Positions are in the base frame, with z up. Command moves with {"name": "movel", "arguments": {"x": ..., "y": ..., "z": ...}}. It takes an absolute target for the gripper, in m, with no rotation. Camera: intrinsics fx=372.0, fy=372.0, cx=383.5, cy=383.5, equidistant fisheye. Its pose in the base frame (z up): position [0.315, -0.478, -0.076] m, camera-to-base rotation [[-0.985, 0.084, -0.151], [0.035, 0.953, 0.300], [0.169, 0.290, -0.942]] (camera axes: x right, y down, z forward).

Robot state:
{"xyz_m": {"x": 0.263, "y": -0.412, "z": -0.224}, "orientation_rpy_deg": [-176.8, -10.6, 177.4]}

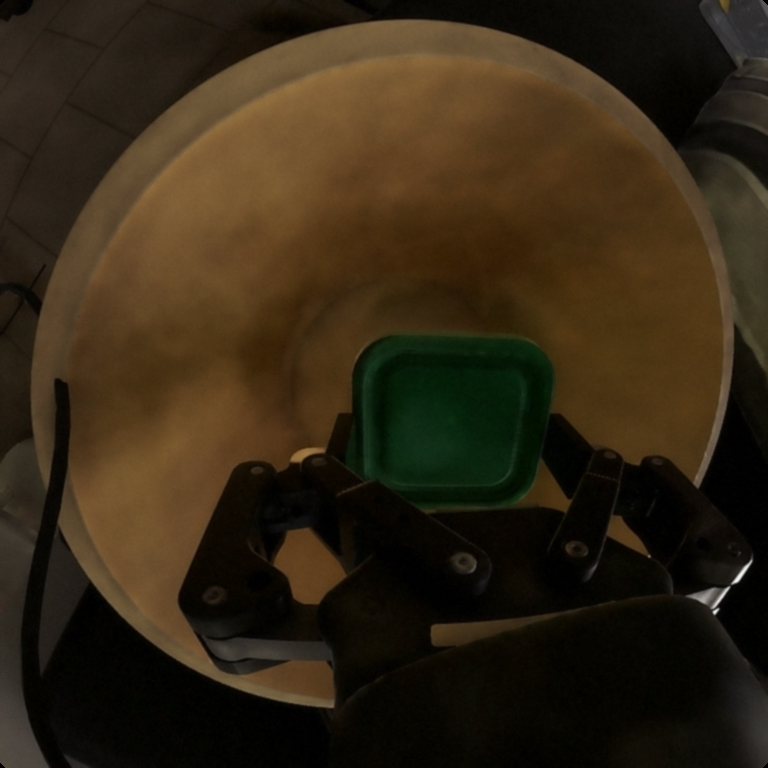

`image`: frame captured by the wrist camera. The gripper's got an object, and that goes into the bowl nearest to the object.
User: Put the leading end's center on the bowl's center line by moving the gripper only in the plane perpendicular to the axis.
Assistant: {"name": "movel", "arguments": {"x": 0.261, "y": -0.398, "z": -0.224}}
